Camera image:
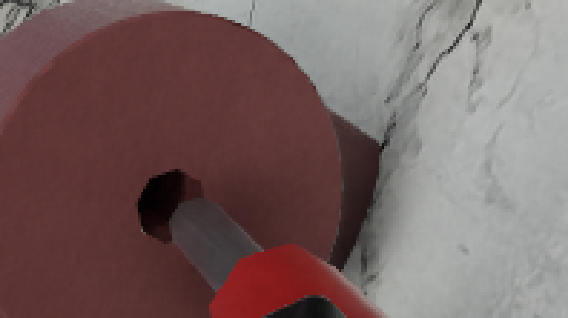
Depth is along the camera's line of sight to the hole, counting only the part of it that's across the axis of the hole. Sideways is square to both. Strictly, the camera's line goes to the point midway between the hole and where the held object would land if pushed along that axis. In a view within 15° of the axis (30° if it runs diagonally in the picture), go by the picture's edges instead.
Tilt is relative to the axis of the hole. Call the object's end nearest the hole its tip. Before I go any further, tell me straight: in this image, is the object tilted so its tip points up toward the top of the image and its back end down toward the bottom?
Yes
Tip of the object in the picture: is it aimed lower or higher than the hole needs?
higher
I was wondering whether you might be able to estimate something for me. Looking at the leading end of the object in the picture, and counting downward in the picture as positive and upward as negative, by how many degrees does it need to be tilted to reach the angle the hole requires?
+7.2°
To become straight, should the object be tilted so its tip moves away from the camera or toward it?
It should be tilted so its tip moves toward the camera.
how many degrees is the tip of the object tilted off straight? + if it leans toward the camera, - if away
-2.3°
